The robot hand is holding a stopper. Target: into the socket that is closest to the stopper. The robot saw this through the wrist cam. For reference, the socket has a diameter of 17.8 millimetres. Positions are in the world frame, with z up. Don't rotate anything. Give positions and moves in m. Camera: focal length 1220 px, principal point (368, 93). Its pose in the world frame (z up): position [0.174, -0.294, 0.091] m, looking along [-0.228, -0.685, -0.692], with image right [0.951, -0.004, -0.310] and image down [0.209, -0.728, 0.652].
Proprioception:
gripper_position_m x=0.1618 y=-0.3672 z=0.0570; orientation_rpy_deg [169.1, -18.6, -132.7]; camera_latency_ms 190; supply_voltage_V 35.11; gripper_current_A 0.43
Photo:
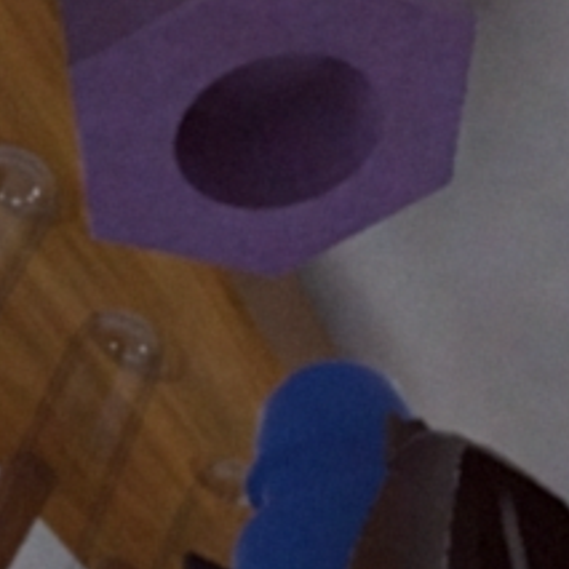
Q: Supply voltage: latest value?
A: 35.11 V
